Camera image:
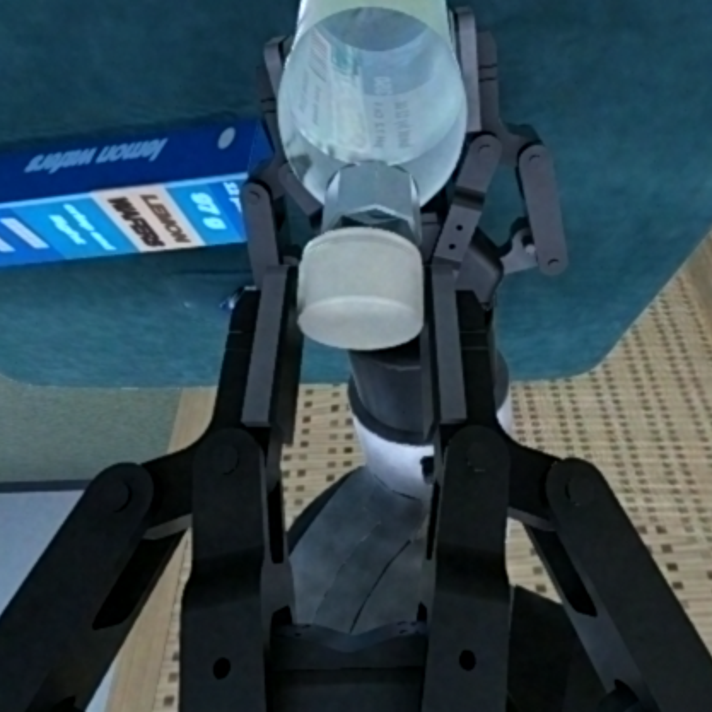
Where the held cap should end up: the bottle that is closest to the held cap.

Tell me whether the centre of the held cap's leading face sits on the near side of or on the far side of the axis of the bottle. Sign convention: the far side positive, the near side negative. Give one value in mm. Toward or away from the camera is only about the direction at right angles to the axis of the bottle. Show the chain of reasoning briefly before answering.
Leading end at [362, 260], bottle at [372, 239]
Gap along the axis ≈ 3.8 mm
Pushed straight on, it lands at [362, 248]
Its miss has a component of 9.1 px to the far side
Scale that way ≈ 2.49 px/mm
Offset = 9.1 / 2.49 = 3.7 mm
=> 3.7
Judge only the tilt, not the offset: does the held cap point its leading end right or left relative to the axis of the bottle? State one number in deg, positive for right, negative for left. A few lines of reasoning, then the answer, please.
Leading end at [362, 260]
10 mm back along its center line: [361, 295]
If it were straight, that would be at [361, 292]
The difference has a component of 0.5 px left
At about 4.1 px/mm, that's 0.5 / 4.1 = 0.1 mm
Its rear end leans asin(0.1 / 10) = 1° that way, so its leading end points right
=> 1
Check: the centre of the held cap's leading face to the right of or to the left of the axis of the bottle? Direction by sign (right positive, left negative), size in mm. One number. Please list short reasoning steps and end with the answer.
Leading end at [362, 260], bottle at [372, 239]
Gap along the axis ≈ 3.8 mm
Pushed straight on, it lands at [362, 248]
Its miss has a component of 9.2 px left
Scale that way ≈ 3.9 px/mm
Offset = 9.2 / 3.9 = 2.4 mm
=> -2.4
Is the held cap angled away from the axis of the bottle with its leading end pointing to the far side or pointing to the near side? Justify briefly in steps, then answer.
Leading end at [362, 260]
10 mm back along its center line: [361, 295]
If it were straight, that would be at [361, 292]
The difference has a component of 2.6 px to the far side
At about 2.28 px/mm, that's 2.6 / 2.28 = 1.1 mm
Its rear end leans asin(1.1 / 10) = 6° that way, so its leading end points to the near side
=> Near side
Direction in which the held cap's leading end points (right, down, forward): [-0.01, -0.87, 0.48]
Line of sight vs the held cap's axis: 59 deg
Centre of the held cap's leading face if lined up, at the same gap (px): [372, 251]
